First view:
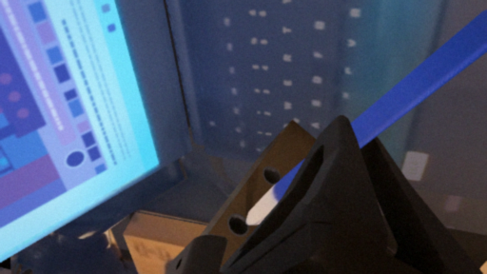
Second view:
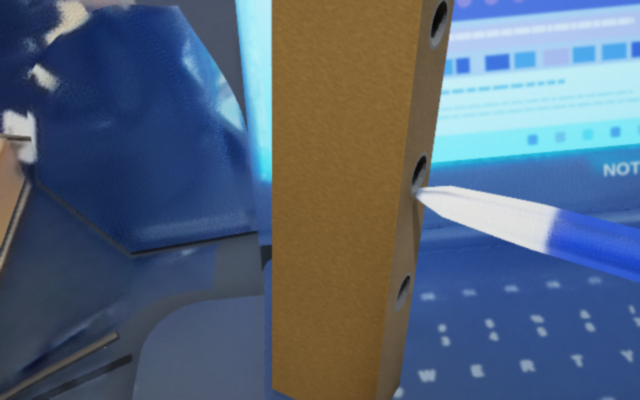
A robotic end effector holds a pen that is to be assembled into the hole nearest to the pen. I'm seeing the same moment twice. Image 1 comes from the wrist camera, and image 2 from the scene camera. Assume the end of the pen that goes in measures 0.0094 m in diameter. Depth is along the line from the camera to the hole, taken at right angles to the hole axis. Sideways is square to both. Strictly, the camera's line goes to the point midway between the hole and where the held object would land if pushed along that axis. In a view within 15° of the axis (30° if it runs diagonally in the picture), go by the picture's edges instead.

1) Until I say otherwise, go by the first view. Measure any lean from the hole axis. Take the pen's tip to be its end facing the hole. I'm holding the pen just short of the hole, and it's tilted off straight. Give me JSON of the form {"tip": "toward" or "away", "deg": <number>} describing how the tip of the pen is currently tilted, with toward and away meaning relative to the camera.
{"tip": "away", "deg": 2}
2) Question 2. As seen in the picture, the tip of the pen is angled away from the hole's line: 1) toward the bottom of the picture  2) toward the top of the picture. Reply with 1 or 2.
2
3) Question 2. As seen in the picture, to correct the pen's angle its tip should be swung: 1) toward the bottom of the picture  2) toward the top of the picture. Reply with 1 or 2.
1
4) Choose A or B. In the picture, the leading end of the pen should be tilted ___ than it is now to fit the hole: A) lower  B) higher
A
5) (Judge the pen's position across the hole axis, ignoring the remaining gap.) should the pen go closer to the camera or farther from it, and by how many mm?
closer to the camera, 4 mm
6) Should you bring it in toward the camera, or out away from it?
In toward the camera
